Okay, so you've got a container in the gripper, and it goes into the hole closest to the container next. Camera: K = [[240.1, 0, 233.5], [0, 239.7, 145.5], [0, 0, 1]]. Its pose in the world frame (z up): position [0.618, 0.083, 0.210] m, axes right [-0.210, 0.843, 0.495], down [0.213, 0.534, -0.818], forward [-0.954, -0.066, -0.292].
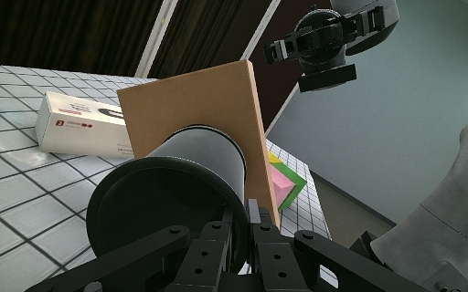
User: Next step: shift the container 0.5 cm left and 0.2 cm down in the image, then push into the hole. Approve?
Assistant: Not yet. Tilt the container's tail end 9° left and 4° up in the image, pivoting on its leading end. Then make that move, and slide it straight in.

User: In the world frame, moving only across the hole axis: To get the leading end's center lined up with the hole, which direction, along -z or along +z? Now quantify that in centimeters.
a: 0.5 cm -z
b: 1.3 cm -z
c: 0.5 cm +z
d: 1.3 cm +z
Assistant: a

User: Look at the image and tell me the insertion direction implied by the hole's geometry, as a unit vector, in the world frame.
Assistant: [-1.00, 0.00, 0.00]

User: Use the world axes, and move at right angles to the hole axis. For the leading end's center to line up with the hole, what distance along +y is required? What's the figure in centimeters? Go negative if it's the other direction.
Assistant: -0.3

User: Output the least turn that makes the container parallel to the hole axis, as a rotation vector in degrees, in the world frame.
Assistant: [0, 1, -10]

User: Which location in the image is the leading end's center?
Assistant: [201, 169]

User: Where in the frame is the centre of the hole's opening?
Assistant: [200, 167]

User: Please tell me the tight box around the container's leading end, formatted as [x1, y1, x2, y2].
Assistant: [157, 125, 246, 209]

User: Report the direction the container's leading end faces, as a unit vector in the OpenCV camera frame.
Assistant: [0.05, -0.28, 0.96]

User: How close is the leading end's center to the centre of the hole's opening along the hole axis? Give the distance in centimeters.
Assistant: 1.2 cm

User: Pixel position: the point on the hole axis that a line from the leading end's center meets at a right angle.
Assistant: [195, 171]

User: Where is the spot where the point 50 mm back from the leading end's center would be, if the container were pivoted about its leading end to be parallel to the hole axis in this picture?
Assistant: [177, 191]

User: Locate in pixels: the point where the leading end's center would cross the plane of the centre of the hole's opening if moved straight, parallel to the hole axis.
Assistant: [205, 165]
